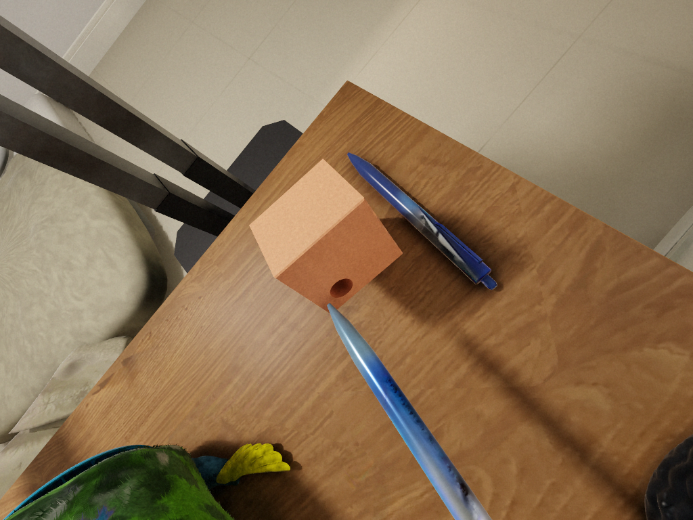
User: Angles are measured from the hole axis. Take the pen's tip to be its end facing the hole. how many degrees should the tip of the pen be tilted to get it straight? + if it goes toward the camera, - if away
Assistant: -8°
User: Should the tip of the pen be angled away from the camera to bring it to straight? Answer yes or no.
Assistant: yes
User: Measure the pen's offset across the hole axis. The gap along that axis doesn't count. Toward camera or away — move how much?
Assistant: 1.8 mm toward the camera.
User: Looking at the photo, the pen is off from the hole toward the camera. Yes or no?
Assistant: No
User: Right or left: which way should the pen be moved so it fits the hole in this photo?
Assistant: right
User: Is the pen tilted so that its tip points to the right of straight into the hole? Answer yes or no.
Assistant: no
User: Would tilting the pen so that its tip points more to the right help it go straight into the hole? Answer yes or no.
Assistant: yes
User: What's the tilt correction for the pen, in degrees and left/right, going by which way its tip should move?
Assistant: 2° right
